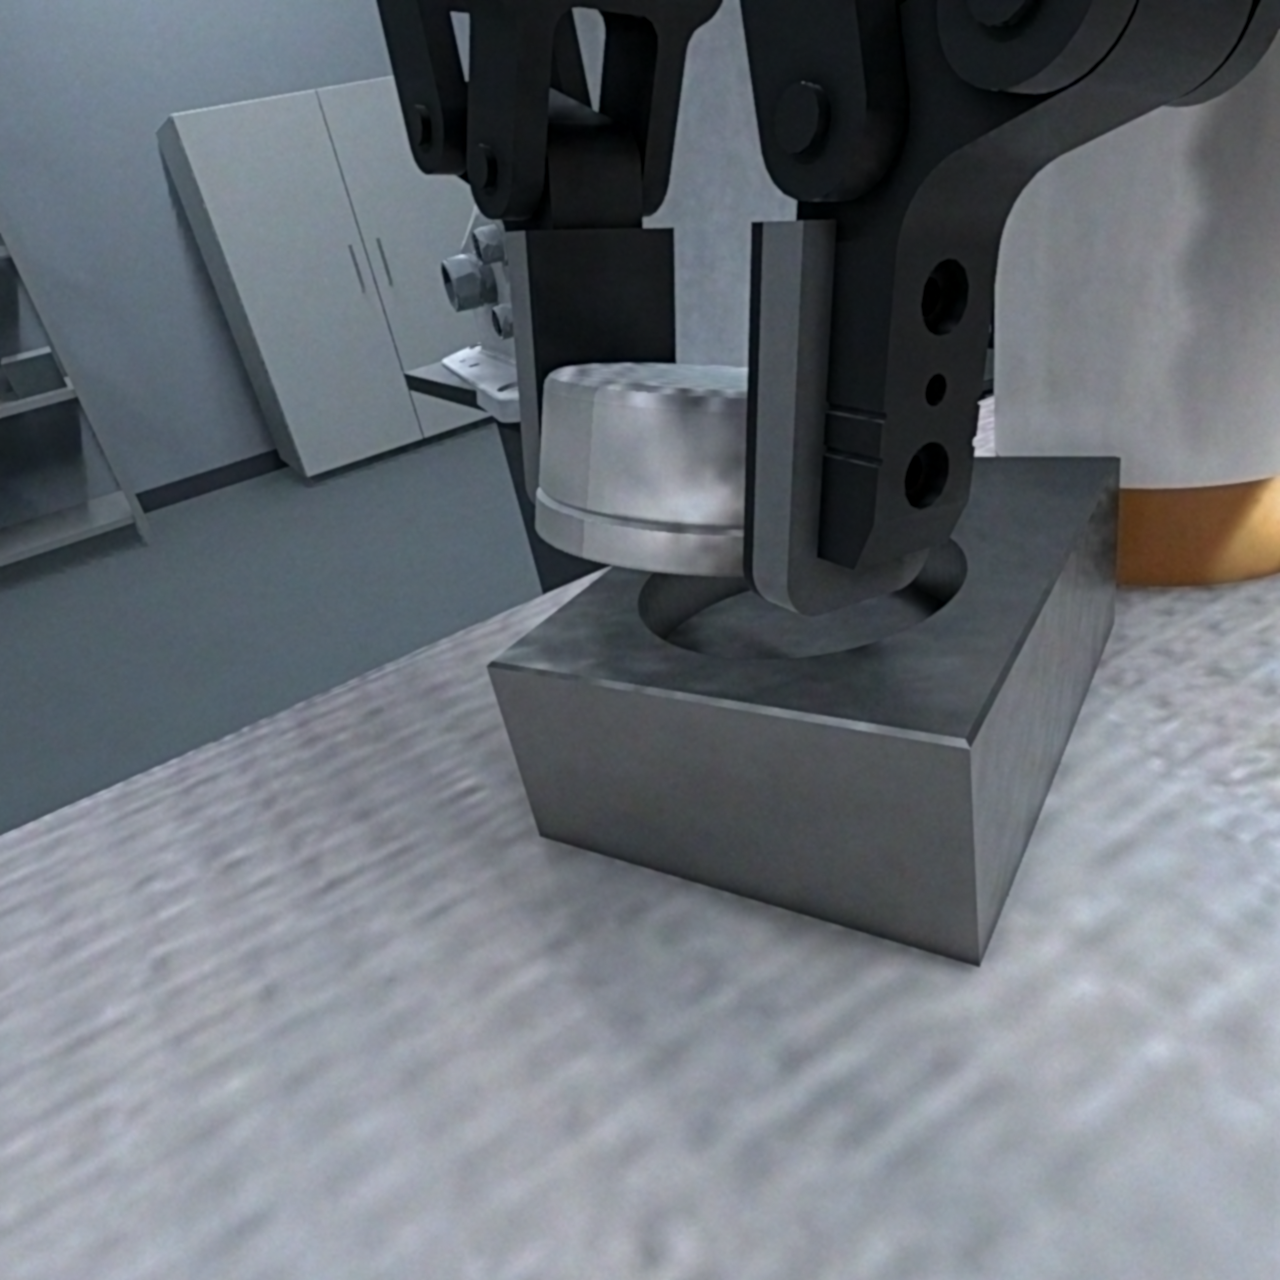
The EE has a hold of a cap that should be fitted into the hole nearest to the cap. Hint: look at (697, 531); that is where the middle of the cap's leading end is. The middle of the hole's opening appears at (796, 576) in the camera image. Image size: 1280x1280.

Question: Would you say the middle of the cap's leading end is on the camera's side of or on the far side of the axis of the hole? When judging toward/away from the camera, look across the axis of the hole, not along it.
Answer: Camera's side
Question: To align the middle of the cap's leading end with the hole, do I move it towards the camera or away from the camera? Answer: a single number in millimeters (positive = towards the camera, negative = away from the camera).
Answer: -10.2
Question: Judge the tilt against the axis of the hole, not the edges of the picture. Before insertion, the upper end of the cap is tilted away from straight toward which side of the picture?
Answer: Right
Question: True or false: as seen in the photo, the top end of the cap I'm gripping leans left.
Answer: False
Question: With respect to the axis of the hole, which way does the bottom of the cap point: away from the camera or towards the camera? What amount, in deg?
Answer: Towards, 8 deg
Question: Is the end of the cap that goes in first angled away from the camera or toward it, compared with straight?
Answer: toward
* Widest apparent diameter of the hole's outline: 332 px
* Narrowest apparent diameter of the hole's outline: 140 px
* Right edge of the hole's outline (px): (962, 549)
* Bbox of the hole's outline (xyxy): [637, 512, 967, 659]
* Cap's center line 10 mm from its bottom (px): (702, 451)
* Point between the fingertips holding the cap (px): (704, 499)
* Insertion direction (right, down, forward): [0.19, 0.87, 0.46]
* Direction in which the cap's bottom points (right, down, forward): [-0.04, 0.94, 0.34]
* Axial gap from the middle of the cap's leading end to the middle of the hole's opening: 13.1 mm
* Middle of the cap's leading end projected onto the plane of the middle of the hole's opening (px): (714, 622)
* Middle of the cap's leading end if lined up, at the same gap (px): (784, 488)
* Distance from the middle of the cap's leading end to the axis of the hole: 15.7 mm
